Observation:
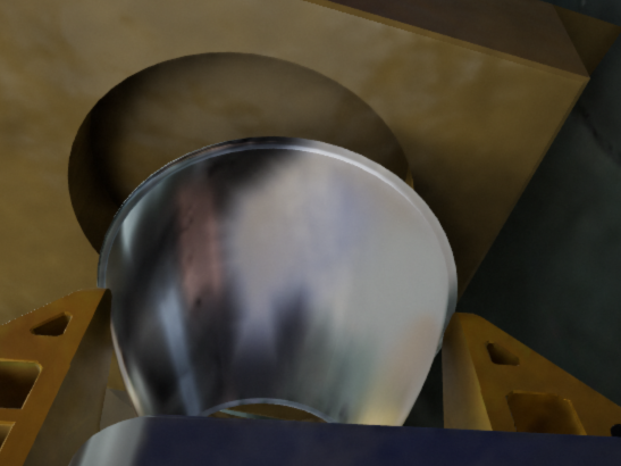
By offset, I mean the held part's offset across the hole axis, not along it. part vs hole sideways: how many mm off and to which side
10 mm, right

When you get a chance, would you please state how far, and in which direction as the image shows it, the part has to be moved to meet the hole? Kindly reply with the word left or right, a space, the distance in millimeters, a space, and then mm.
left 10 mm

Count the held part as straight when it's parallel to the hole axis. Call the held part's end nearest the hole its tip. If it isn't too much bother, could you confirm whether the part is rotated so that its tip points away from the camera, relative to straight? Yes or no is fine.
Yes

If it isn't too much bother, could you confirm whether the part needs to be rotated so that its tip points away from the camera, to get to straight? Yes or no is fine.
No

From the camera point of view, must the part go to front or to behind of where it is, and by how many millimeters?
To front, 8 mm
